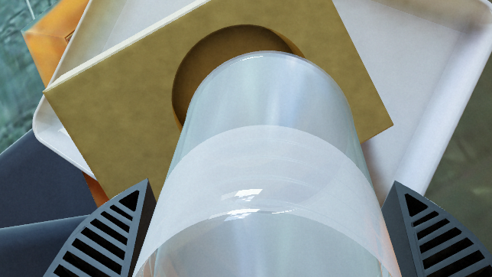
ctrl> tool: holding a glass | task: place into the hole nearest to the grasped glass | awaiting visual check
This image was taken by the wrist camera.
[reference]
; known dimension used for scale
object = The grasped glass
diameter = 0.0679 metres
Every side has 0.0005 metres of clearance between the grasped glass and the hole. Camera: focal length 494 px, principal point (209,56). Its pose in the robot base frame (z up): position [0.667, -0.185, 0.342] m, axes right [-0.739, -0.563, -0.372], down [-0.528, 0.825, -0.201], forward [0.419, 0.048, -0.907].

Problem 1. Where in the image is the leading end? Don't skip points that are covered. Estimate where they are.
(268,133)
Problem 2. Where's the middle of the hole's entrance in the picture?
(244,97)
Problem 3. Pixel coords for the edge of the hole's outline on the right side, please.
(315,95)
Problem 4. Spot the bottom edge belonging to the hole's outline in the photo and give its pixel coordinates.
(243,167)
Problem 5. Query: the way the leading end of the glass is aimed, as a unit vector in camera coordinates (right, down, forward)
[0.12, -0.14, 0.98]
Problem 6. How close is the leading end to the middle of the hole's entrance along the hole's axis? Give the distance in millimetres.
35.1 mm
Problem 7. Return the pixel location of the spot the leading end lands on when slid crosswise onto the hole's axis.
(259,115)
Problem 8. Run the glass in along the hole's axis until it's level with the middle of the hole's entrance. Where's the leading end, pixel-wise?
(252,112)
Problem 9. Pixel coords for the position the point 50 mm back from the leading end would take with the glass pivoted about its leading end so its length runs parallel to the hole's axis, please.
(303,178)
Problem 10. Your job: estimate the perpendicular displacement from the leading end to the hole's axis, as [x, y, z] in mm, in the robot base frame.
[6.1, -4.2, 4.1]
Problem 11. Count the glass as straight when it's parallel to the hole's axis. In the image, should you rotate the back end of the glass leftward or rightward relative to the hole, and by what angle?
Rightward, 12.9°
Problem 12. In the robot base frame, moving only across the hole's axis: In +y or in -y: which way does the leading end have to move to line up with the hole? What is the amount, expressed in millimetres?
-y, 4.2 mm
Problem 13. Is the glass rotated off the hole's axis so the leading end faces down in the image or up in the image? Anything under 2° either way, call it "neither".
neither
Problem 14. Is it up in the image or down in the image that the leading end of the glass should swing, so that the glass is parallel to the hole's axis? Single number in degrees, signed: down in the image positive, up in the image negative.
0.9
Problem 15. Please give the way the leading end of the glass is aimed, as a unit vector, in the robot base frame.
[0.39, -0.14, -0.91]
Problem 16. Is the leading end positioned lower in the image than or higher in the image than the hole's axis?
Lower
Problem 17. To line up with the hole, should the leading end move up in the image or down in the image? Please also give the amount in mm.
Up, 7.6 mm
